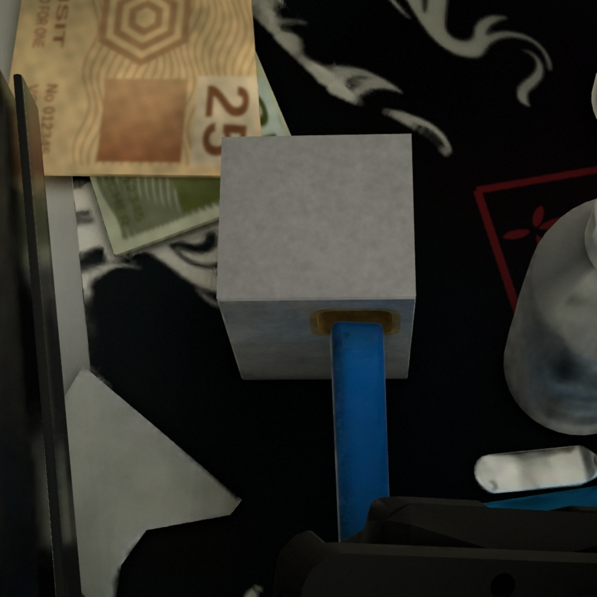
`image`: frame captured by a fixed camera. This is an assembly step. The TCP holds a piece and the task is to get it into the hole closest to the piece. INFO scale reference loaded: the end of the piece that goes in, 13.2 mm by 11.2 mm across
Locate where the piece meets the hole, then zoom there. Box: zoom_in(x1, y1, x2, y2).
zoom_in(190, 300, 460, 570)
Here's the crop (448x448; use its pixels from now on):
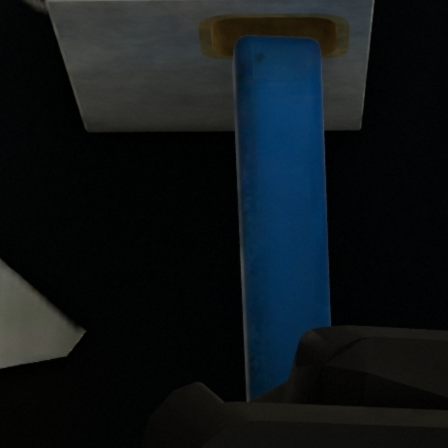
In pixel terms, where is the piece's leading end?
(275, 44)
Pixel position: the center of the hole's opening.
(274, 36)
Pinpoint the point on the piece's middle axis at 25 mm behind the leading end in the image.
(281, 198)
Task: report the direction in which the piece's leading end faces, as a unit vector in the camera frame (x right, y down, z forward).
[-0.01, -0.89, 0.45]
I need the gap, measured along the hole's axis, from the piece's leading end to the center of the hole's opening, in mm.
1
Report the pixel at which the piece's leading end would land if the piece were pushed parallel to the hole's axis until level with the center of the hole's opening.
(275, 37)
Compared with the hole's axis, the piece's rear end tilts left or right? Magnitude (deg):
1 degree right
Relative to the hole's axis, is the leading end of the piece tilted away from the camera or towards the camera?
Away
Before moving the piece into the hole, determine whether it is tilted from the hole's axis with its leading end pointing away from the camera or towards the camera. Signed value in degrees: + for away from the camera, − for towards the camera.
6
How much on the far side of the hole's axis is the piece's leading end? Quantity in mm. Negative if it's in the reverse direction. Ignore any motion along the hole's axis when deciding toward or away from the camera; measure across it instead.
0
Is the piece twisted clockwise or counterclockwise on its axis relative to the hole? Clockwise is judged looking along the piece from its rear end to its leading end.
Clockwise
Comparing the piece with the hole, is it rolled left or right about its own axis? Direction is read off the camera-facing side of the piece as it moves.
Right
